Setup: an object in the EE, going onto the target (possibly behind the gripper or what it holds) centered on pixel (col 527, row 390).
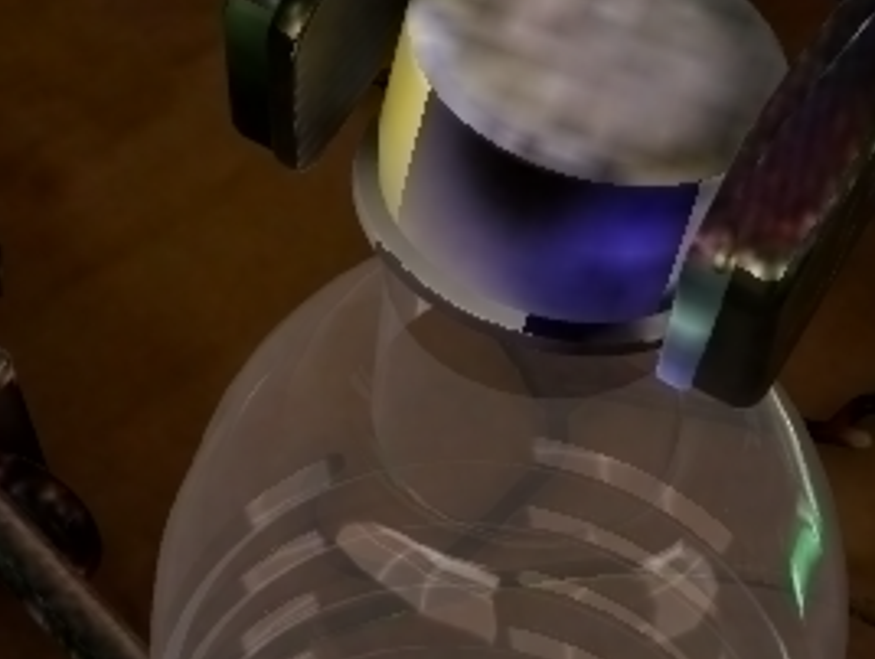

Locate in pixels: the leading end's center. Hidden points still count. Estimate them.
(551, 213)

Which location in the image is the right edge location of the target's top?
(752, 424)

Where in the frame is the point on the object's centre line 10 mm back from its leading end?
(580, 120)

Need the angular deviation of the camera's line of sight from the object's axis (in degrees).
48

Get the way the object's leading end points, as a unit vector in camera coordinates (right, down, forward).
[-0.18, 0.69, 0.70]

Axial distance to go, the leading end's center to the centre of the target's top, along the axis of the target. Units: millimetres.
18.0 mm

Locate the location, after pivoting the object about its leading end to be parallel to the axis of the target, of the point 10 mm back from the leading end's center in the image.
(563, 129)

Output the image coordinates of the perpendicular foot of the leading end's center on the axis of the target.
(547, 251)

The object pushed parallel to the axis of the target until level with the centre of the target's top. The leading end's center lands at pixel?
(530, 353)

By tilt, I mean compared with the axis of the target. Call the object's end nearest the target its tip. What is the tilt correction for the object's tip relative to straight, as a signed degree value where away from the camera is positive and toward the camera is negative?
+7°

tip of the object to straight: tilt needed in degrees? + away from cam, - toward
+7°

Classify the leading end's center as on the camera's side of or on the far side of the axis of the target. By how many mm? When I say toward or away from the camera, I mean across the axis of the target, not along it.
3.9 mm to the far side

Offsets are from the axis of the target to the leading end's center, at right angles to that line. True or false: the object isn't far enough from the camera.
False

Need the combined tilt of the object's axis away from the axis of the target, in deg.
10
